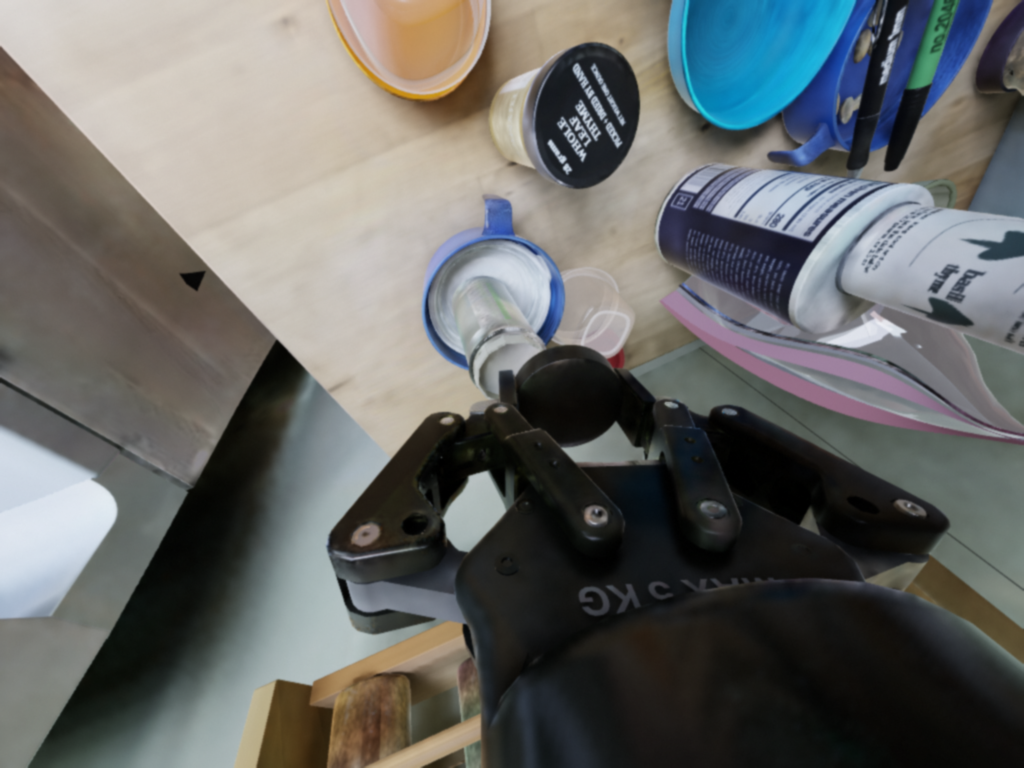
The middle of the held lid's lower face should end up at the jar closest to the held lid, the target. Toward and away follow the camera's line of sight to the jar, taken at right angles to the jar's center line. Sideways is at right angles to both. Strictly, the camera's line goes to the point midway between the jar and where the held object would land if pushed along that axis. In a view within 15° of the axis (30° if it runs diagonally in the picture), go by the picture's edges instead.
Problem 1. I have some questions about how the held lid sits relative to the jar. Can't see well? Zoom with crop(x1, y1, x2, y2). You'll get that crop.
crop(420, 230, 630, 440)
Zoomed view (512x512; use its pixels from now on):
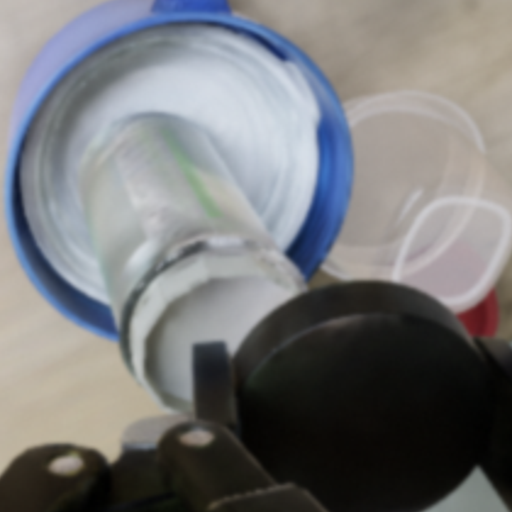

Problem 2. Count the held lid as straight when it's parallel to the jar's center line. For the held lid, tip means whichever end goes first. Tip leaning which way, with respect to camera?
Away from the camera.

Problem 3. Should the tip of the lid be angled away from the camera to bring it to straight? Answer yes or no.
no

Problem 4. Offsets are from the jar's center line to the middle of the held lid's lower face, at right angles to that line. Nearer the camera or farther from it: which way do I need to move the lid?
Farther from it.

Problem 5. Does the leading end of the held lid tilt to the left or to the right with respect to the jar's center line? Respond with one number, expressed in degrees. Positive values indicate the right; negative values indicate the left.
9

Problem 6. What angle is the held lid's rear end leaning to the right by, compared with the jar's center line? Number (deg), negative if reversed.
-9

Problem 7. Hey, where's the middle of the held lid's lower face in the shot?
[350, 395]

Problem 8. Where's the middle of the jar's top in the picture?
[227, 350]

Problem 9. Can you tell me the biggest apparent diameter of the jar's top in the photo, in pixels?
185 px

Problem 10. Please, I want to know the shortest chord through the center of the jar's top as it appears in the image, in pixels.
145 px

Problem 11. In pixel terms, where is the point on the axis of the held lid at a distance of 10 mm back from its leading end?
[361, 425]

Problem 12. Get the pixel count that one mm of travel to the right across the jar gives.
4.2

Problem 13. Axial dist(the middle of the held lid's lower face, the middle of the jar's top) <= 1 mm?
no

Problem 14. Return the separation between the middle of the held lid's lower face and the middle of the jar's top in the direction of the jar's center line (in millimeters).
38 mm

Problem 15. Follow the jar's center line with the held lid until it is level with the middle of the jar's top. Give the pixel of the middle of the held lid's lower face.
[286, 295]
